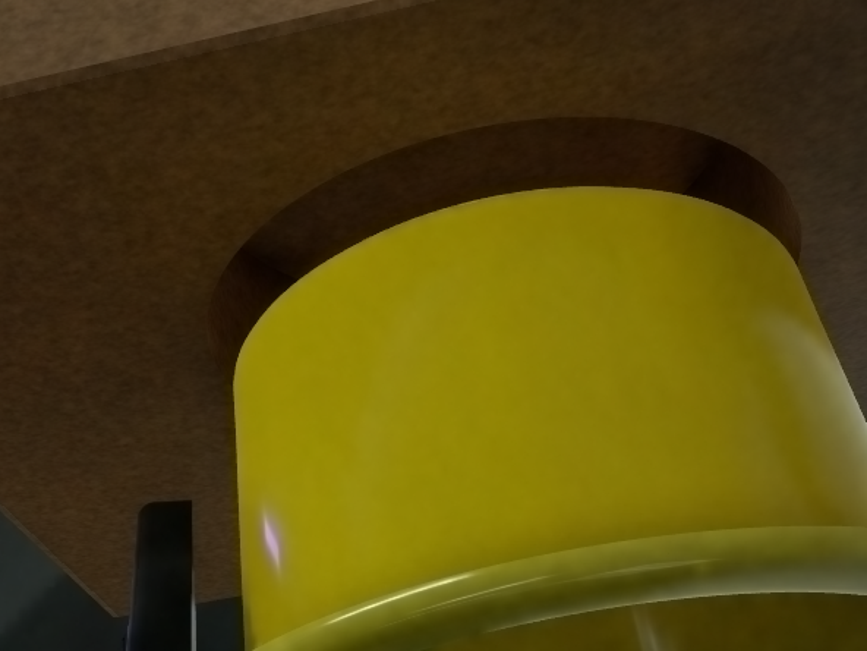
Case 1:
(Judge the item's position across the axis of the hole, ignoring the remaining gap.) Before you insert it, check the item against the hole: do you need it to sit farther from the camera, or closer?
Farther
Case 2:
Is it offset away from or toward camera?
Toward
